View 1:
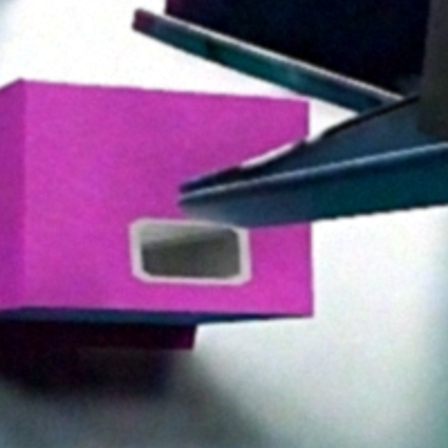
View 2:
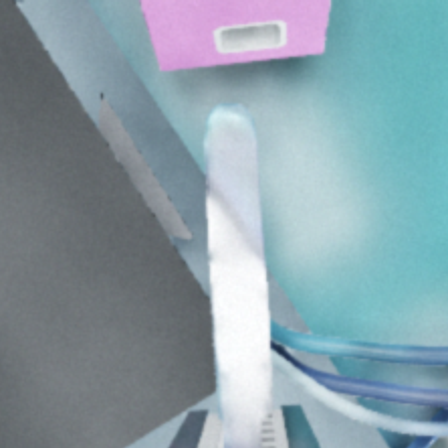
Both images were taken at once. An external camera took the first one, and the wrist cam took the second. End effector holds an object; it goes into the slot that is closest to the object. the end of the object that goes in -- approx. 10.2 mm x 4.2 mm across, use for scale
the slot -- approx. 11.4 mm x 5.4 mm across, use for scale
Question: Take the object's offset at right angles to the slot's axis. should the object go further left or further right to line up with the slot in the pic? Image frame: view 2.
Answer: further right

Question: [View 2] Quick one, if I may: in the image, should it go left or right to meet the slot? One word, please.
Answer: right

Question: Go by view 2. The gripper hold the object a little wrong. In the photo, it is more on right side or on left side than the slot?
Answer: Left side

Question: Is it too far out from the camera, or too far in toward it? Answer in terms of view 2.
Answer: Too far in toward the camera, 3 mm.

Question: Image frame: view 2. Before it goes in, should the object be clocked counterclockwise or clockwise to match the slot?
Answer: counterclockwise
